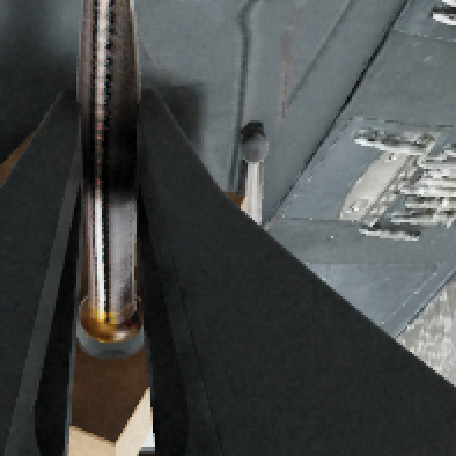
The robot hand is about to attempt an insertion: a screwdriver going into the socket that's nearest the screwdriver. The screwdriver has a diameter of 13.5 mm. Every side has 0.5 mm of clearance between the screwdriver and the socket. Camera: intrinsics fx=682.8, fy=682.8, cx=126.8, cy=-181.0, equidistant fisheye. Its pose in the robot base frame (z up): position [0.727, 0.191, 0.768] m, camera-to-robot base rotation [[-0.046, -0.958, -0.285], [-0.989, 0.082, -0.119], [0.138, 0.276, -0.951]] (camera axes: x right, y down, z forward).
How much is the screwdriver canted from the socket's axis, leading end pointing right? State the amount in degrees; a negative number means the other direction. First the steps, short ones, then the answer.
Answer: Leading end at [112, 320]
50 mm back along its center line: [109, 157]
If it were straight, that would be at [111, 160]
The difference has a component of 1.1 px left
At about 6.26 px/mm, that's 1.1 / 6.26 = 0.2 mm
Its tail end leans asin(0.2 / 50) = 0° that way
Final answer: 0

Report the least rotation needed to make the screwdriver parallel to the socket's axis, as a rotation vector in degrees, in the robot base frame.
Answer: [0, -1, 0]

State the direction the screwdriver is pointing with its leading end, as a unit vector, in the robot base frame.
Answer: [-1.00, 0.05, 0.01]

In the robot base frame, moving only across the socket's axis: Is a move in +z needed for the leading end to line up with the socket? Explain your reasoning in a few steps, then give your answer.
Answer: Move right ≈ -0.2 mm, along [-0.06, -0.99, 0.11]
Move away from the camera ≈ -1.5 mm, along [-0.01, -0.11, -0.99]
z: -0.2 × 0.11 + -1.5 × -0.99 = 1.5 mm
Final answer: Yes

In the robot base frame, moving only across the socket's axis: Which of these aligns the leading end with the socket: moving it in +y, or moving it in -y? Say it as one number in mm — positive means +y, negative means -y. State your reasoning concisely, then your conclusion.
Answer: Move right ≈ -0.2 mm, along [-0.06, -0.99, 0.11]
Move away from the camera ≈ -1.5 mm, along [-0.01, -0.11, -0.99]
y: -0.2 × -0.99 + -1.5 × -0.11 = 0.4 mm
Final answer: +0.4

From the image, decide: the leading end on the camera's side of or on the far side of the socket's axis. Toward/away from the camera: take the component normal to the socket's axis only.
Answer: Far side

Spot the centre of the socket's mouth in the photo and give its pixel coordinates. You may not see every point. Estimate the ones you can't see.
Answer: [111, 328]

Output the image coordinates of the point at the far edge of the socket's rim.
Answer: [111, 300]

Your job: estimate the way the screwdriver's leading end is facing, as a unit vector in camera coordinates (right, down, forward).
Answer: [-0.01, 0.96, 0.27]

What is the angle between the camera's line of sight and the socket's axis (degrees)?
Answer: 31

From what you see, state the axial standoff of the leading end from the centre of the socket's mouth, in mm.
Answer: 1.0

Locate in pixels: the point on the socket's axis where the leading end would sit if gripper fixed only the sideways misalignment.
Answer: [111, 325]

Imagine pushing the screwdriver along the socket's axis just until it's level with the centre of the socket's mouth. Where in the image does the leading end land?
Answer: [112, 322]

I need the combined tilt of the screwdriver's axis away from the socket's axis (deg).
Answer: 1
